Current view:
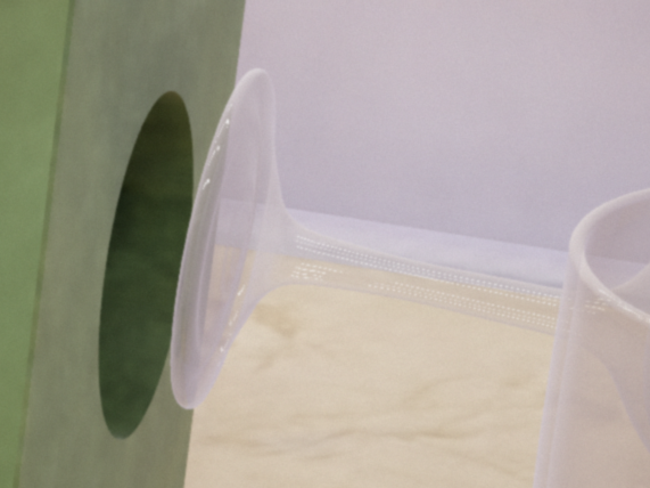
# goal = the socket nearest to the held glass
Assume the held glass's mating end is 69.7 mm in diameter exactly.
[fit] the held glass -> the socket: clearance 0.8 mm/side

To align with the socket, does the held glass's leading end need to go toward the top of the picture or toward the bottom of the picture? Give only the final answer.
down
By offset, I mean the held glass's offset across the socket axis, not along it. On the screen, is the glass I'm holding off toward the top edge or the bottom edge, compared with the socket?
top
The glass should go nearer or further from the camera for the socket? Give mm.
Further, 1.8 mm.
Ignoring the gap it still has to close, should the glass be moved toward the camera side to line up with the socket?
No
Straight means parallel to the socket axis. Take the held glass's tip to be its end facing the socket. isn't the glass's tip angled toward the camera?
yes
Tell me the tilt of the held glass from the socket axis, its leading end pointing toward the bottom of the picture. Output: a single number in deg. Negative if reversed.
-4
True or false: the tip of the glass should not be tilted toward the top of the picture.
True
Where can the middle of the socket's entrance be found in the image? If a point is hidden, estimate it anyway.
[148, 266]
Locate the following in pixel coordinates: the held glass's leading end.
[217, 238]
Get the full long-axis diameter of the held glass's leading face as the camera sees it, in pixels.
347
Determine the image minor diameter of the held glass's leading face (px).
59
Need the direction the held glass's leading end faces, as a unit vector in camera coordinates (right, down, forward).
[-0.96, -0.22, 0.16]
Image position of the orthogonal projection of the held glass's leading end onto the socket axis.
[213, 276]
